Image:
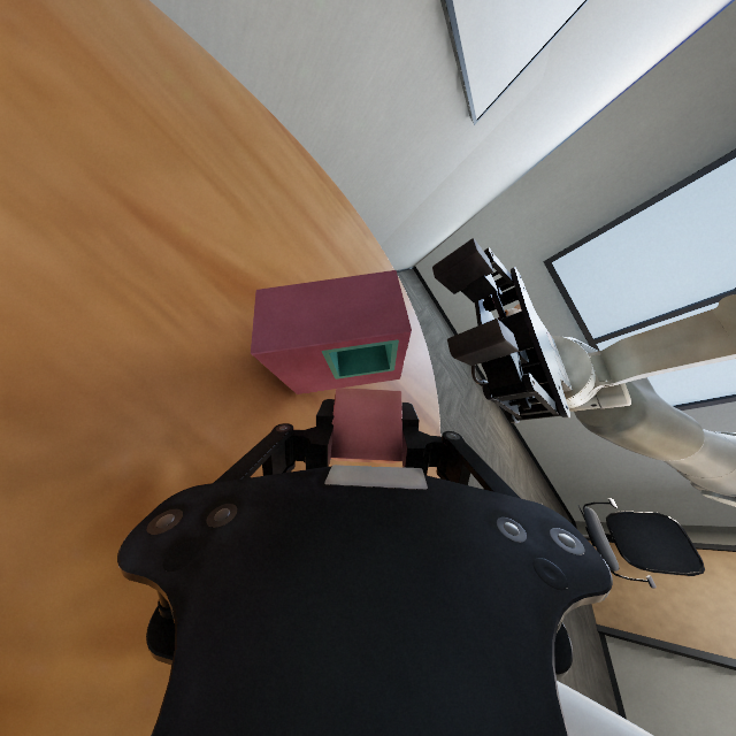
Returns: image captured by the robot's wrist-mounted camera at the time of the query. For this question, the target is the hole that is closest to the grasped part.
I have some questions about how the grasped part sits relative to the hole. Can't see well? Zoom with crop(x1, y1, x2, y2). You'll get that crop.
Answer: crop(270, 290, 460, 480)
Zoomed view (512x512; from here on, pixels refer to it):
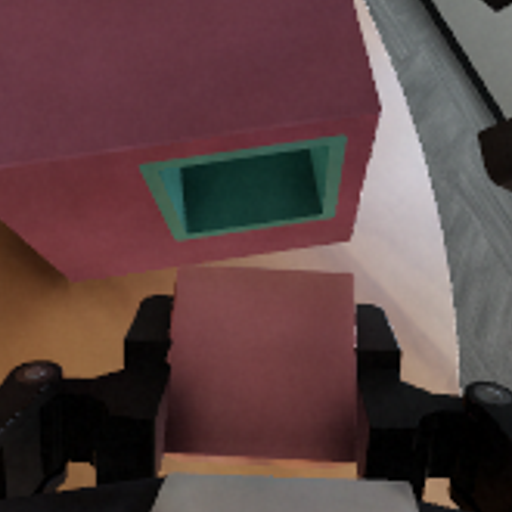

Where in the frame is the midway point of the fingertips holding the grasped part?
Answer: [261, 351]

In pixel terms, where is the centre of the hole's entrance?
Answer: [249, 195]

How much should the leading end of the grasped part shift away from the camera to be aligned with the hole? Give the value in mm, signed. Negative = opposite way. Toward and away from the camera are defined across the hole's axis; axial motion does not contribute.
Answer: 1.8

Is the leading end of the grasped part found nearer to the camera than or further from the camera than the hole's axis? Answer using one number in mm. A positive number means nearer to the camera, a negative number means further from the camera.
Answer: 1.8

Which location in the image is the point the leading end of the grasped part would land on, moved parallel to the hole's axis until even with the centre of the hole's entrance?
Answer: [249, 191]

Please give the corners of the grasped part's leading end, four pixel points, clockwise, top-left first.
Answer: [177, 262], [354, 271], [332, 317], [192, 310]

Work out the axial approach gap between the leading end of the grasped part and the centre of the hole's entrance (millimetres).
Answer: 22.0

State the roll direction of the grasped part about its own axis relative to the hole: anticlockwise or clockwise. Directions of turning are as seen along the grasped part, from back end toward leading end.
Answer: clockwise

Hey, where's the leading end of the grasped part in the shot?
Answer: [263, 293]

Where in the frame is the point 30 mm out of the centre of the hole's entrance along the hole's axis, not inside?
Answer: [270, 336]

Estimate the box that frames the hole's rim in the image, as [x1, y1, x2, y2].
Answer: [157, 145, 329, 234]

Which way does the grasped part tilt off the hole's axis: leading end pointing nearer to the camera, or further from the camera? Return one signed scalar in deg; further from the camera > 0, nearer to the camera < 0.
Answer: 1.0

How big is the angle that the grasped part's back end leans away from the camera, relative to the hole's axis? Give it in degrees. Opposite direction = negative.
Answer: -1.0

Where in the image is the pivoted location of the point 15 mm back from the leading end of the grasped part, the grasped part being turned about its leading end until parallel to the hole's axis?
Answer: [275, 372]

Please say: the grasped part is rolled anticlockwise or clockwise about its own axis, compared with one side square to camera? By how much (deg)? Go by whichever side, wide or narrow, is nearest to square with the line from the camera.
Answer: 0.5° clockwise

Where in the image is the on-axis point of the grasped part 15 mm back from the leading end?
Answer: [260, 373]

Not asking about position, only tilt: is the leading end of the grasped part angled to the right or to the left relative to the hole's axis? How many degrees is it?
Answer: 10.5° right

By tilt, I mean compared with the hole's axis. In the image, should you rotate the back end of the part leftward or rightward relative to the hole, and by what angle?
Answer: Rightward, 10.5°
